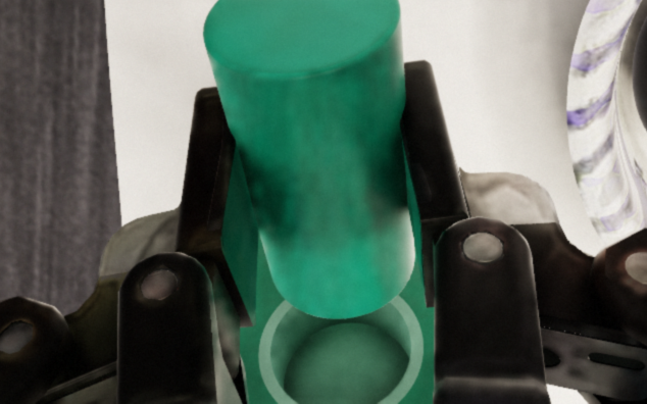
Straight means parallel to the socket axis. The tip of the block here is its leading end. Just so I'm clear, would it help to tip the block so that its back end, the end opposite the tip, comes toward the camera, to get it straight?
Yes

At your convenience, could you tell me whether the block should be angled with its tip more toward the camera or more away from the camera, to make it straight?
Away

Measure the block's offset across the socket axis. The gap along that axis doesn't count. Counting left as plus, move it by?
4.5 mm

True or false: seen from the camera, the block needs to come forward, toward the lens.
True
